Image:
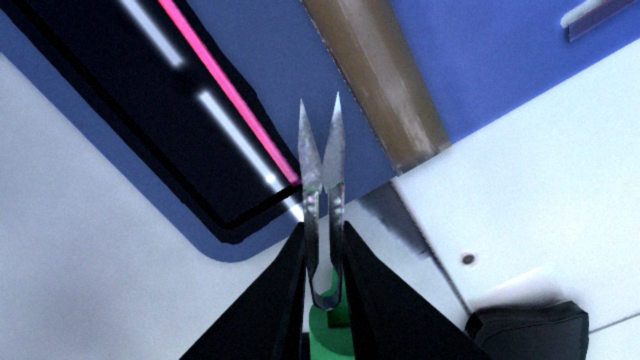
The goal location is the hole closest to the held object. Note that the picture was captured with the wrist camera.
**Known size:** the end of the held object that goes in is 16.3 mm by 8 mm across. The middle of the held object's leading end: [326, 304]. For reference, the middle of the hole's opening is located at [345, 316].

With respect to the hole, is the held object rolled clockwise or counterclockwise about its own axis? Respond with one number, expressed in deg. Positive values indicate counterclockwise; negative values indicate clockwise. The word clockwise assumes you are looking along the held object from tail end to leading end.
0
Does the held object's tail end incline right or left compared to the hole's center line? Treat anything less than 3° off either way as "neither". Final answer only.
neither
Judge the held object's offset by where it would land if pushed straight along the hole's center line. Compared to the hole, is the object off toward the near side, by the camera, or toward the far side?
Toward the near side, 5.9 mm.
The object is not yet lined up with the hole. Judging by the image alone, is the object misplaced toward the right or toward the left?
Toward the left
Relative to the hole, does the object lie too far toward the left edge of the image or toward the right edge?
It lies too far toward the left edge.
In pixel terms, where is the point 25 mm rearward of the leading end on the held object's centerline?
[325, 268]
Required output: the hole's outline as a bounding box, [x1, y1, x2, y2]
[326, 305, 366, 328]
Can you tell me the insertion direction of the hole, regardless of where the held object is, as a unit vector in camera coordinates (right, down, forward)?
[0.02, 0.94, 0.33]
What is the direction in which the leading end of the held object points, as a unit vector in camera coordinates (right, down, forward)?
[0.03, 0.94, 0.33]
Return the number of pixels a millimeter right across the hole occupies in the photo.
1.7
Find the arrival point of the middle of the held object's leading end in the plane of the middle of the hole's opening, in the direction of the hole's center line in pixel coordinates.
[326, 324]
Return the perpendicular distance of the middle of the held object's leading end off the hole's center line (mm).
12.6
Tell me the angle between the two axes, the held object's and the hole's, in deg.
0
